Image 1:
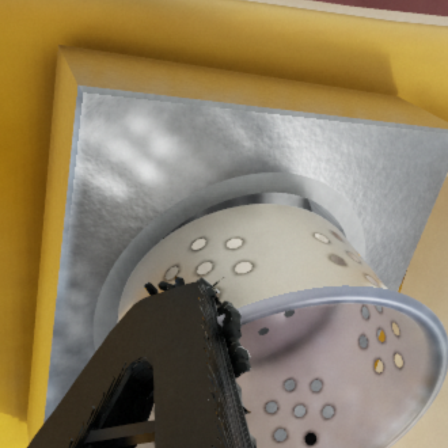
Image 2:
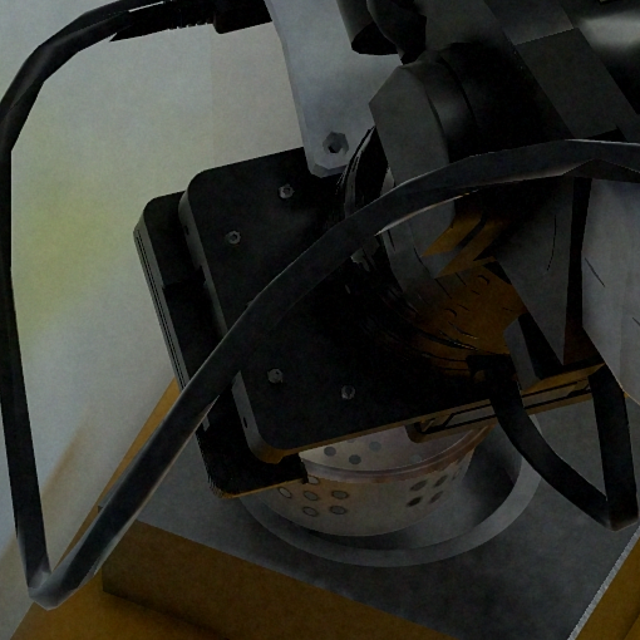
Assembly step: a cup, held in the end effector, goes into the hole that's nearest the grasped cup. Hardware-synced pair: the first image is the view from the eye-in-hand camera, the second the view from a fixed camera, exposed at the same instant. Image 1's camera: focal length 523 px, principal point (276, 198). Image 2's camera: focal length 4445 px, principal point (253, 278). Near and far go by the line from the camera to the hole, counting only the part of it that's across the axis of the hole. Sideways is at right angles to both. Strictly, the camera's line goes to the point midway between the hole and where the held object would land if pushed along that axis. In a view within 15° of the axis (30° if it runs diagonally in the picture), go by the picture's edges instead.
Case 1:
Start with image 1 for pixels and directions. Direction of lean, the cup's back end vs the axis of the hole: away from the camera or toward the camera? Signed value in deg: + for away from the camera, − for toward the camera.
2
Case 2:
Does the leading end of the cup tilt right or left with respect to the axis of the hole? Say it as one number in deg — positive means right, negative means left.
10
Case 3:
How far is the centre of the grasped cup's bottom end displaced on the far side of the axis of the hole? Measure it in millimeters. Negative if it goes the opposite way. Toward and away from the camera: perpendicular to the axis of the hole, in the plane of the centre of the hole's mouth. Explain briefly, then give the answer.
Image 1: leading end at (241, 294), hole at (244, 302)
Image 2: leading end at (350, 439), hole at (385, 450)
Let g be the gap along the axis, d the offset away from image 1's camera, and s the offset to the right in image 1
s ≈ 0.4 mm
In image 1 it looks -2.2 mm out along the axis: 0.73 g + 0.68 d = -2.2
In image 2 it looks -8.6 mm across the axis (right is positive): 0.98 d - 0.2 s = -8.6
Solving: g = 5.1 mm, d = -8.7 mm
So: -8.7
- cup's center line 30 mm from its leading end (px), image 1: (276, 398)
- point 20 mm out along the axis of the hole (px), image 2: (385, 392)
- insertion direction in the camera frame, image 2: [0.02, 0.73, 0.68]
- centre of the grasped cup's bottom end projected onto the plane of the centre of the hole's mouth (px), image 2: (350, 454)
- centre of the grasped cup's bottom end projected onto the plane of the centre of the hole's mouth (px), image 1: (233, 282)
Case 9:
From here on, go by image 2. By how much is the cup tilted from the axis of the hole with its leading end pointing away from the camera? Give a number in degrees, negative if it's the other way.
10
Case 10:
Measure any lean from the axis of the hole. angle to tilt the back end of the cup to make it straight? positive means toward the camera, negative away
-10°
